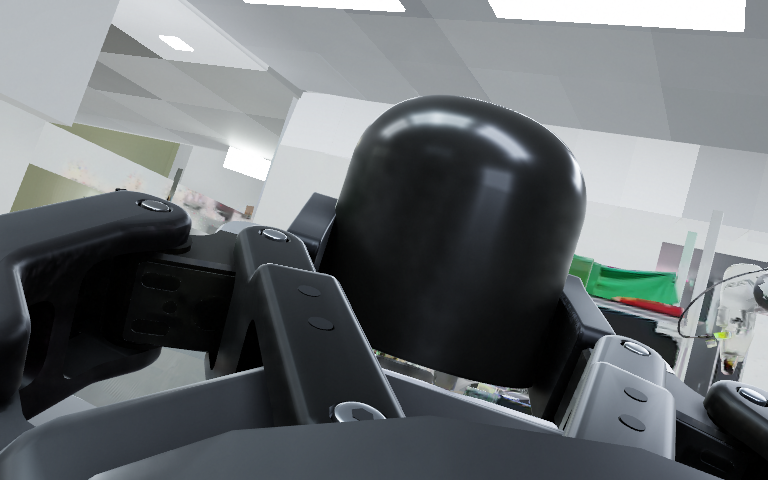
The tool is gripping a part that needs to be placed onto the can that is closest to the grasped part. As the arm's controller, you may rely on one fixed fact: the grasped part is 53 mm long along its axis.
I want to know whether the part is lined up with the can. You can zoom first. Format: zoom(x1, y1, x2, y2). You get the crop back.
zoom(250, 70, 620, 440)
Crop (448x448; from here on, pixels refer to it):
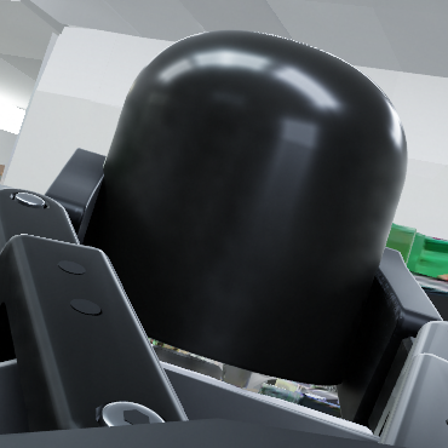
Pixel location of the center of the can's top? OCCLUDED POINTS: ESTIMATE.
[179, 353]
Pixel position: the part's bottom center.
[201, 331]
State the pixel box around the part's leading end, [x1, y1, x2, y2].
[63, 285, 343, 386]
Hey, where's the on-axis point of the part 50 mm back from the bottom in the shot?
[285, 68]
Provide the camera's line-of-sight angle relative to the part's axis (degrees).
82°
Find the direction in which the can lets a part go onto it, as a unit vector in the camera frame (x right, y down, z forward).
[-0.30, 0.95, -0.12]
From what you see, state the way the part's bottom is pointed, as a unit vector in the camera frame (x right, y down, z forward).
[-0.30, 0.95, 0.01]
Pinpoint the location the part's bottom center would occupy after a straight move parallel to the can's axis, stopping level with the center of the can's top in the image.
[193, 358]
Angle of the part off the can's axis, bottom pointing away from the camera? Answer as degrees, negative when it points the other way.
+8
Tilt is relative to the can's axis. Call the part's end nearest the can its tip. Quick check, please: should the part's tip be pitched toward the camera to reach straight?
Yes
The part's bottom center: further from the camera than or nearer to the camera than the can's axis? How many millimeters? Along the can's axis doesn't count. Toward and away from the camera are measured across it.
Unclear from this view: probably between 19.0 mm nearer and 7.0 mm further. A closer look or another angle would help.
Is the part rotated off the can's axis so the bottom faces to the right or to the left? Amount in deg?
Left, 1°
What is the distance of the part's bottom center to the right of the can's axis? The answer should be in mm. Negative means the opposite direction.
+2.7
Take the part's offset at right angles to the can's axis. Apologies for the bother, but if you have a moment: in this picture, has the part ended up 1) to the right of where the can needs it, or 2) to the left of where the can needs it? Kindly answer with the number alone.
1
